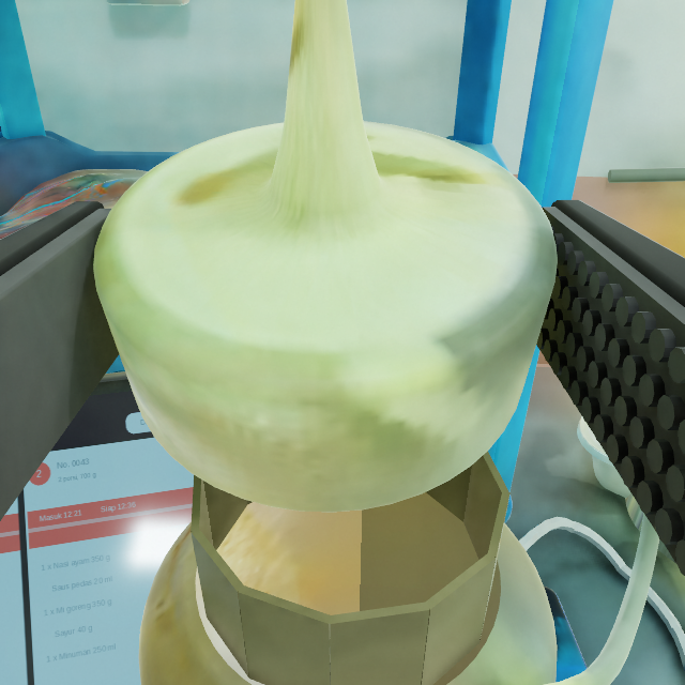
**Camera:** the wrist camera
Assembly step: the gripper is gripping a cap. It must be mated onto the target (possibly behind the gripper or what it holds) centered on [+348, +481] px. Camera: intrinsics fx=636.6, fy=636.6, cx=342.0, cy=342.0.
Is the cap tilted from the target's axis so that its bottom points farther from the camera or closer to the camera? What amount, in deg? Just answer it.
Farther, 13°
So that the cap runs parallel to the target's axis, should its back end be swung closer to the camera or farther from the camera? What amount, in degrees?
Farther, 13°
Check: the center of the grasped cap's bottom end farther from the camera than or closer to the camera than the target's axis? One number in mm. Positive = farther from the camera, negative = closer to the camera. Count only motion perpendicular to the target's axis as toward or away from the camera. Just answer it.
5.6
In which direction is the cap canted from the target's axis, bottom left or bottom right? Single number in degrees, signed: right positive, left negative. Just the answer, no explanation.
0
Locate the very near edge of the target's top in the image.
(351, 624)
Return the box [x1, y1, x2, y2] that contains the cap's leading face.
[134, 235, 522, 516]
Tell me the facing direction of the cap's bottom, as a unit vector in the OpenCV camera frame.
[0.00, 0.71, 0.70]
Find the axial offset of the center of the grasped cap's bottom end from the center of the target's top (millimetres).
25.9 mm
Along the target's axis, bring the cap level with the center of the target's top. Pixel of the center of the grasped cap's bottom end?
(330, 460)
